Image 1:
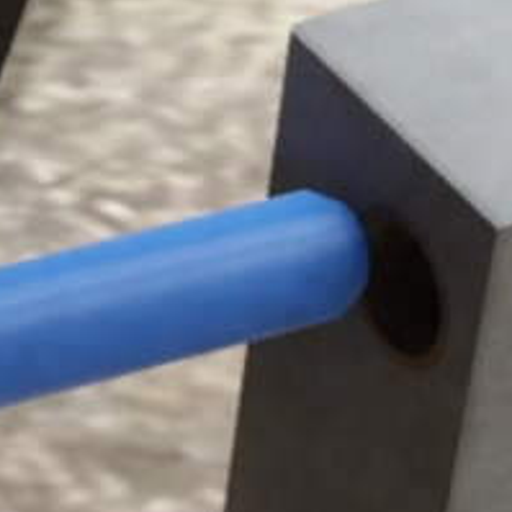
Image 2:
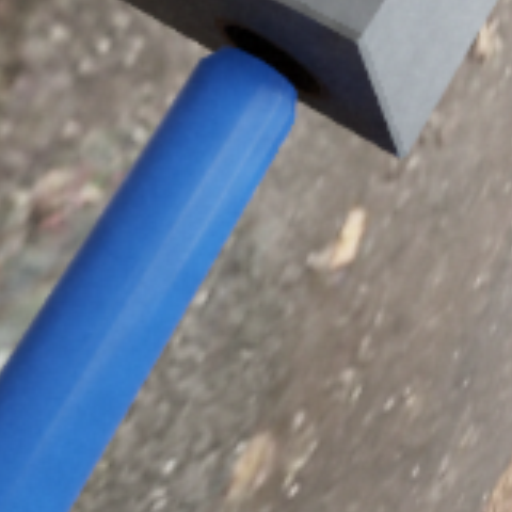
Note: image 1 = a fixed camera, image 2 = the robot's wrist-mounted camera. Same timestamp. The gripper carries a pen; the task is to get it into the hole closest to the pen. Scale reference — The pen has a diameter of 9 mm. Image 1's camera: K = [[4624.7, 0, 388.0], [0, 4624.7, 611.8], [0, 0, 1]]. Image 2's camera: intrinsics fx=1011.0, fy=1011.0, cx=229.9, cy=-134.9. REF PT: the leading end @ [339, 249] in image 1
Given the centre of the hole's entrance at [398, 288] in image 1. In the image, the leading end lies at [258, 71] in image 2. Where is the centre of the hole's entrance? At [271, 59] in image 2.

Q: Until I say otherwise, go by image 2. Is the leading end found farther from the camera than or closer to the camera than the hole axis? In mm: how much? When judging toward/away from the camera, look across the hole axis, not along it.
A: Closer, 4 mm
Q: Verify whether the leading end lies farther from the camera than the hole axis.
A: No
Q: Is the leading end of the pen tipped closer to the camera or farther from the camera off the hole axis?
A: Farther
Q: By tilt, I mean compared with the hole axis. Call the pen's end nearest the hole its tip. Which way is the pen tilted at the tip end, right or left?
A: Left
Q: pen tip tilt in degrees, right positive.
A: -2.2
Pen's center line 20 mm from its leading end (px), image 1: [92, 313]
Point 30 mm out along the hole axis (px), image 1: [25, 411]
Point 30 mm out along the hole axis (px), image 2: [55, 384]
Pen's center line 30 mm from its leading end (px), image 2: [38, 431]
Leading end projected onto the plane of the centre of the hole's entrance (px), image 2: [274, 47]
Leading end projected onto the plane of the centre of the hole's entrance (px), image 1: [368, 240]
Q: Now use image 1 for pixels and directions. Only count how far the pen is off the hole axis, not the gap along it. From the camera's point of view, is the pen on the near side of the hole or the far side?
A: The far side.
